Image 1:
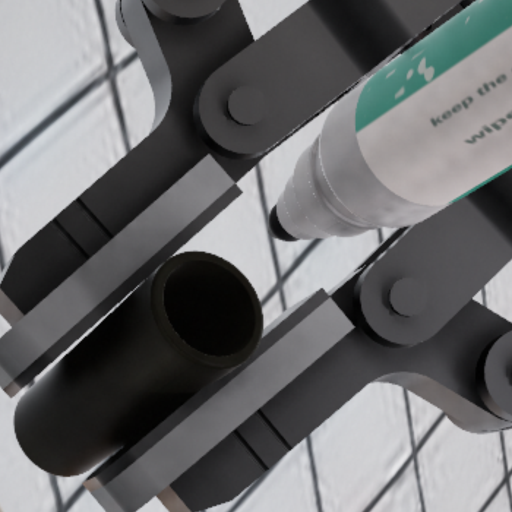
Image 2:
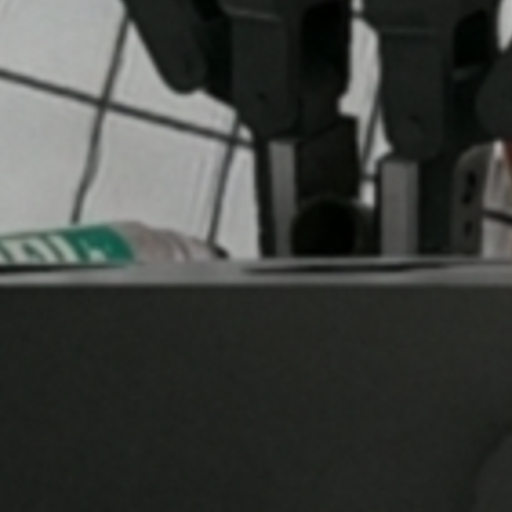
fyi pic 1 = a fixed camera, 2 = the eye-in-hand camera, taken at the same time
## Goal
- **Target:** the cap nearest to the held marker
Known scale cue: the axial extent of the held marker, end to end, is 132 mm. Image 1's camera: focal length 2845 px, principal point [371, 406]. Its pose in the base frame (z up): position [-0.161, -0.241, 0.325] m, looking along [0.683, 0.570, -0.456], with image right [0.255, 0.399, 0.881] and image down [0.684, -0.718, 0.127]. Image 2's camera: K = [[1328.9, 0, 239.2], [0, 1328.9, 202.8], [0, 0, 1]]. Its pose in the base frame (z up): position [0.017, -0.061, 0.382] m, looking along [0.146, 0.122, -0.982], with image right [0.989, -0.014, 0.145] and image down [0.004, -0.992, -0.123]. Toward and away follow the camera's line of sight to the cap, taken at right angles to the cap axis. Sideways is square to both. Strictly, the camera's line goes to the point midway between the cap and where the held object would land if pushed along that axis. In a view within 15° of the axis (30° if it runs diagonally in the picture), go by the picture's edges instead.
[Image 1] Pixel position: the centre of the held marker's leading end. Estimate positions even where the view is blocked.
[272, 231]
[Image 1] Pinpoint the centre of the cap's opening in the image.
[209, 307]
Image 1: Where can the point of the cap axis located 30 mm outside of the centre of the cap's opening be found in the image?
[332, 207]
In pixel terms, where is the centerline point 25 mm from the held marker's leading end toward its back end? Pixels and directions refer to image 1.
[370, 167]
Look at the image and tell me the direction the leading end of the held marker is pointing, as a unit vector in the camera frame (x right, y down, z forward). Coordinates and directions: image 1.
[-0.45, 0.23, 0.86]
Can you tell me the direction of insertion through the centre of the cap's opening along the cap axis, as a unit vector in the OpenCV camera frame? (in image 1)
[-0.52, 0.36, 0.77]
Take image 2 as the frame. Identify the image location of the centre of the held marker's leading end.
[227, 256]
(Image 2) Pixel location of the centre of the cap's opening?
[324, 235]
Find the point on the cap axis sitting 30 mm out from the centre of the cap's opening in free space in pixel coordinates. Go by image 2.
[238, 216]
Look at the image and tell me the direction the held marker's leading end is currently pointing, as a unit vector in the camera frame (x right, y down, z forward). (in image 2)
[0.51, -0.05, 0.86]
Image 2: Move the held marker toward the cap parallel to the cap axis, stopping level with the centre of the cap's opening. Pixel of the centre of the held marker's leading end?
[305, 269]
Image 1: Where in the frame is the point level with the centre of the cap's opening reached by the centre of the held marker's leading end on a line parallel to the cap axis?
[163, 321]
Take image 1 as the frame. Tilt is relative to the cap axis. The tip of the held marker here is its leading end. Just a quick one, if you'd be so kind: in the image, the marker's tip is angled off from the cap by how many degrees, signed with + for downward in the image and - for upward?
-3°
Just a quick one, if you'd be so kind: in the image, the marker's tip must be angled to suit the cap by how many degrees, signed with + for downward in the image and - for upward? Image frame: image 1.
+3°
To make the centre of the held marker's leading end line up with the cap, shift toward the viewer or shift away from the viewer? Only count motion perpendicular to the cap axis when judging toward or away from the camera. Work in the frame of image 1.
Away
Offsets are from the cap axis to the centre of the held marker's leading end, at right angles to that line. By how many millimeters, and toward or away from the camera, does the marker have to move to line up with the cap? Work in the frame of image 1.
7.0 mm away from the camera.
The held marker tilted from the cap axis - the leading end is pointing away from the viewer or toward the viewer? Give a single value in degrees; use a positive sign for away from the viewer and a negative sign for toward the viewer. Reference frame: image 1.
+10
